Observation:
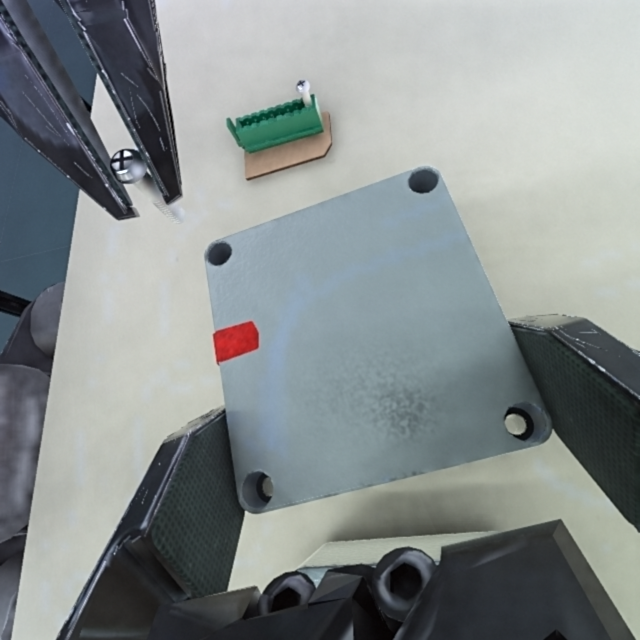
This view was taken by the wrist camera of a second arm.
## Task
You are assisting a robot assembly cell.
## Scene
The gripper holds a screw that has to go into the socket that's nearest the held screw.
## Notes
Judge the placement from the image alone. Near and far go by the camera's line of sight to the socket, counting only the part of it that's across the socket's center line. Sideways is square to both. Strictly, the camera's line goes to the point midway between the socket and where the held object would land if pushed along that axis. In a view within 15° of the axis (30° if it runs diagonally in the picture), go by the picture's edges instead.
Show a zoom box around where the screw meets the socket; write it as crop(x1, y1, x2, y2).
crop(70, 120, 290, 340)
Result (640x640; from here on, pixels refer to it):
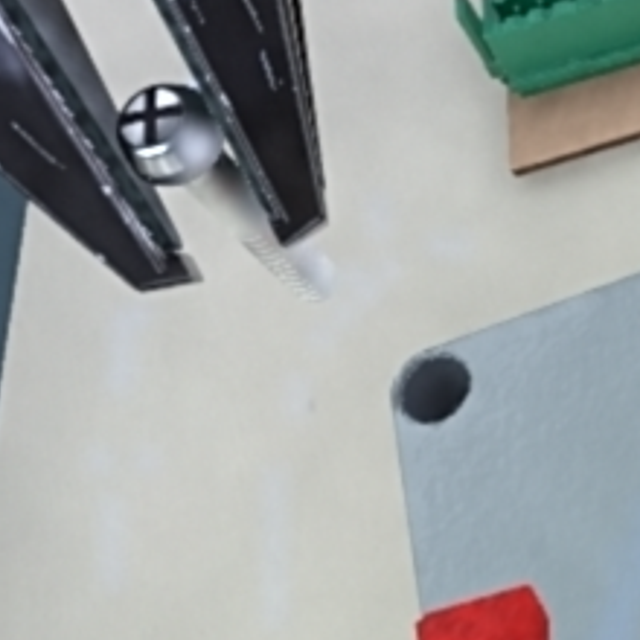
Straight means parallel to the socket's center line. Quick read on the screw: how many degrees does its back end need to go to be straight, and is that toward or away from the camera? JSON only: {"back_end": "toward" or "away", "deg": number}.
{"back_end": "away", "deg": 9}
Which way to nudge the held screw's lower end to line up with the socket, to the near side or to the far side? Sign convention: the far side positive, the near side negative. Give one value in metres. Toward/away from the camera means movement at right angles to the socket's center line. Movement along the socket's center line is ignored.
0.0005
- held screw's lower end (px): x=320, y=285
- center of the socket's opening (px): x=434, y=387
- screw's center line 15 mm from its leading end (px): x=225, y=189
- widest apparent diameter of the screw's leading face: 49 px
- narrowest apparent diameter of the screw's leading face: 42 px
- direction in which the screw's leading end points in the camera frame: [0.12, 0.22, 0.97]
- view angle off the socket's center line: 40°
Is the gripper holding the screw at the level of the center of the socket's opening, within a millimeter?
no
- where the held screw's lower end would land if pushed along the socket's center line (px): x=436, y=390
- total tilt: 9°
